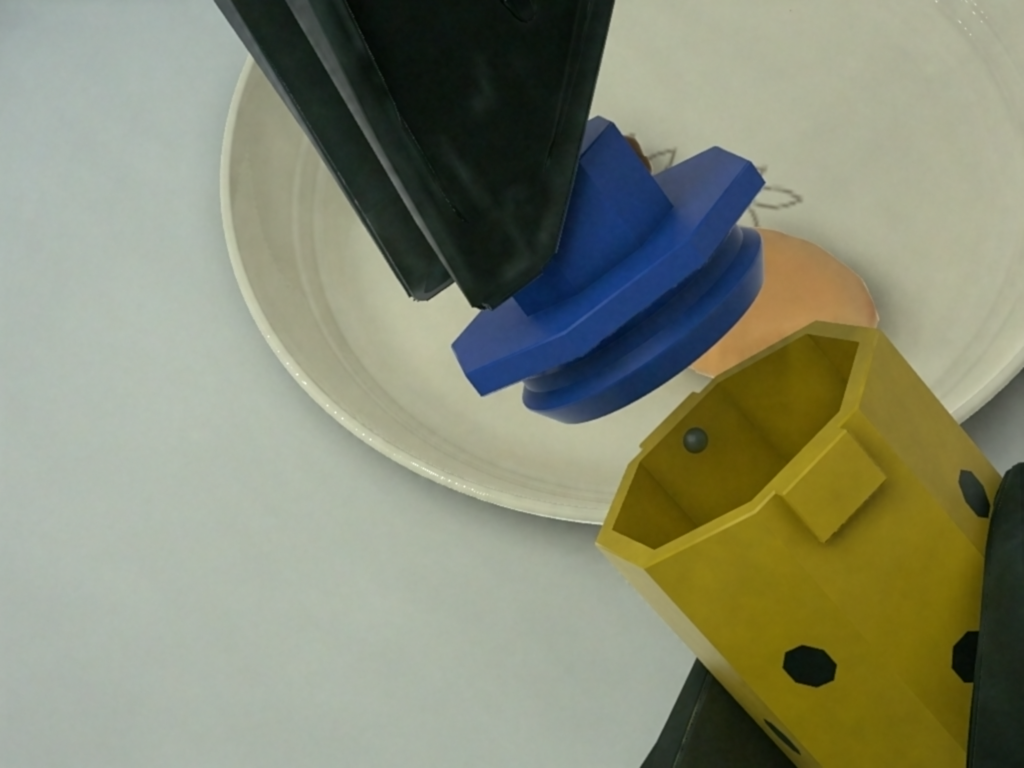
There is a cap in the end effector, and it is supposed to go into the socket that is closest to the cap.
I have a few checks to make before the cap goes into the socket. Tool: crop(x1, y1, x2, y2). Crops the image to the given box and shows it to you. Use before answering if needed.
crop(430, 170, 920, 660)
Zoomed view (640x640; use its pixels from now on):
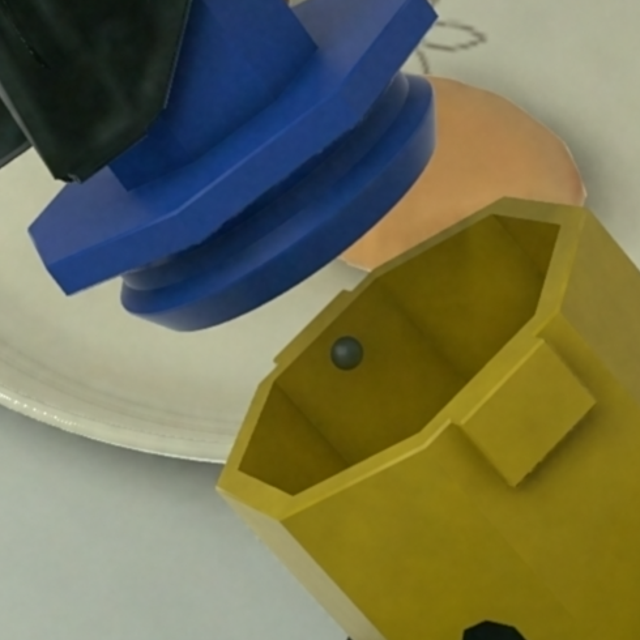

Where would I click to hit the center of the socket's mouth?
(395, 350)

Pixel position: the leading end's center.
(298, 225)

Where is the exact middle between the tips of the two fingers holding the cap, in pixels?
(146, 101)

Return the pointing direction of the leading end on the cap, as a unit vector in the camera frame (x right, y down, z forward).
[0.59, 0.77, 0.25]

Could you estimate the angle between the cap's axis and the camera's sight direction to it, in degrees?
73.9 deg

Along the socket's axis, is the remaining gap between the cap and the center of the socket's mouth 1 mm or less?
no

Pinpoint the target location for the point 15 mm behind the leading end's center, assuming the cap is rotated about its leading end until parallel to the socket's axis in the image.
(206, 119)

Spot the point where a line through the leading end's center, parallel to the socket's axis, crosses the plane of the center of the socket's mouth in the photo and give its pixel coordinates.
(402, 346)

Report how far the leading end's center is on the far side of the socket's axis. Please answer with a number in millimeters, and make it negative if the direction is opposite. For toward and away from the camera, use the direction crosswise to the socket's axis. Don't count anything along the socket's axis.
-1

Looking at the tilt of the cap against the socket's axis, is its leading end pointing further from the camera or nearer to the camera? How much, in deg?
nearer, 1.3 deg
